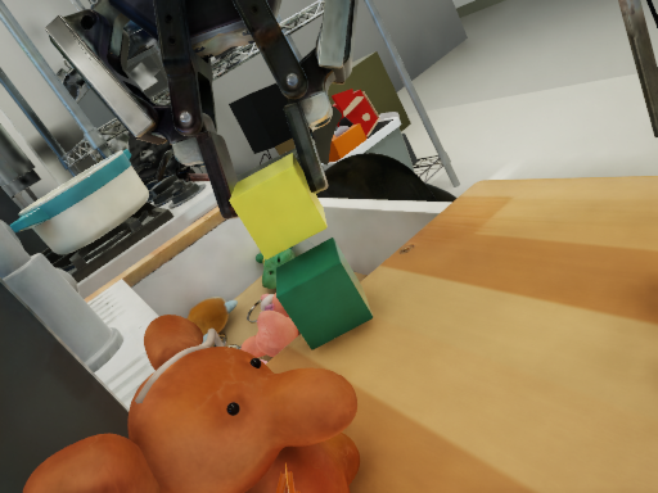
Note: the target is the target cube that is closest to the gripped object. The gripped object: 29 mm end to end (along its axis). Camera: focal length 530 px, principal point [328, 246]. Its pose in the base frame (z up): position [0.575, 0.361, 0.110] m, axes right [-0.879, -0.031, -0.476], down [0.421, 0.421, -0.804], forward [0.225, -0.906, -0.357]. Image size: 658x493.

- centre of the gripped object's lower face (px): [296, 233]
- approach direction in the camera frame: [0.48, 0.80, 0.36]
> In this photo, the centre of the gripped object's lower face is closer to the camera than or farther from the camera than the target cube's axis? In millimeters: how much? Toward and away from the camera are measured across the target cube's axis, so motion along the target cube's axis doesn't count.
farther, 17.1 mm
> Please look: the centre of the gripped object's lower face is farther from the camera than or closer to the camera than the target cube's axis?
farther
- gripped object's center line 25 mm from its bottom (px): [267, 184]
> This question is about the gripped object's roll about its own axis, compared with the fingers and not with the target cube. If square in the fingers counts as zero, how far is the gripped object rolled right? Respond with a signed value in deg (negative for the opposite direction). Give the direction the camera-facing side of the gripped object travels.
2
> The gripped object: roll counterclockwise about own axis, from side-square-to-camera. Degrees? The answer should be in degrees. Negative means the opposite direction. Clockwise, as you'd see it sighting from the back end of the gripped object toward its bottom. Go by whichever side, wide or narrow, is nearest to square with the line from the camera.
-9
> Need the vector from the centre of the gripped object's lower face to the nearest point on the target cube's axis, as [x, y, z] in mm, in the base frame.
[-1.4, 17.4, 0.0]
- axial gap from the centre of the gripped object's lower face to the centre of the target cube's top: 8.3 mm
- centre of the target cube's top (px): [305, 264]
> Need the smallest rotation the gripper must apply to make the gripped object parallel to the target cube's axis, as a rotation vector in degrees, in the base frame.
[-1, 1, 0]
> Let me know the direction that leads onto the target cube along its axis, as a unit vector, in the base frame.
[0.00, 0.00, -1.00]
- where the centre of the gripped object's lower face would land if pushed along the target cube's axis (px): [305, 248]
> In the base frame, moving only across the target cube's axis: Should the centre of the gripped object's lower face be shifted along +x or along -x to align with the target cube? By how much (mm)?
-x, 1.4 mm
